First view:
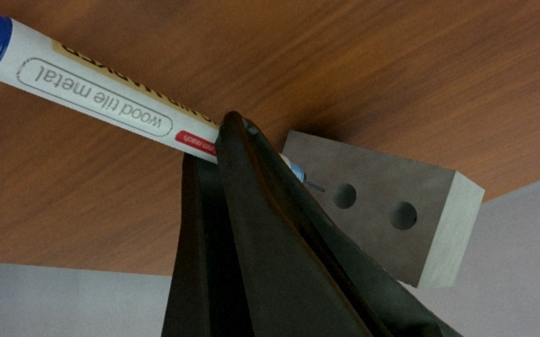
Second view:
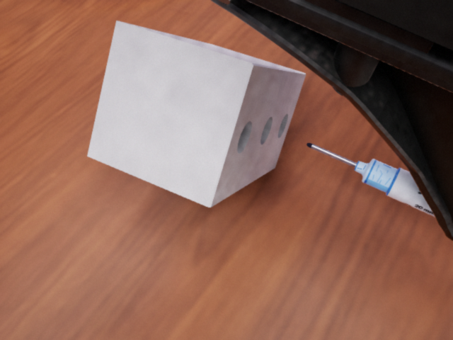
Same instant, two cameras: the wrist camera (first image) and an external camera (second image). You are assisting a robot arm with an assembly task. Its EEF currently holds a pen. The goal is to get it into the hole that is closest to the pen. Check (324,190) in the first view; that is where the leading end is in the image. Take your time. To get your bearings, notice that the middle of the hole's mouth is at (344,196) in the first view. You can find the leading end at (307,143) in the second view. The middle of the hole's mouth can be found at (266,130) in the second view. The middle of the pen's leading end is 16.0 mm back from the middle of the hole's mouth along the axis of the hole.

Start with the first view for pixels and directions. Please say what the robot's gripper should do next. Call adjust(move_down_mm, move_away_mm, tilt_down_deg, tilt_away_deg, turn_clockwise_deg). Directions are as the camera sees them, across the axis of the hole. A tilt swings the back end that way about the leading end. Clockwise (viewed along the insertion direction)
adjust(-0.4, -0.5, 4, 1, 0)
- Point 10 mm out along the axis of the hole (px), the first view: (332,192)
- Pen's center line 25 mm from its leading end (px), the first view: (290,176)
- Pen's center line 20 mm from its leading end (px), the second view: (358,166)
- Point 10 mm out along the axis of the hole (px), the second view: (291,139)
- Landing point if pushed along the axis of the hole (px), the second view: (267,129)
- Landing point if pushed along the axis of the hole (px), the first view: (343,196)
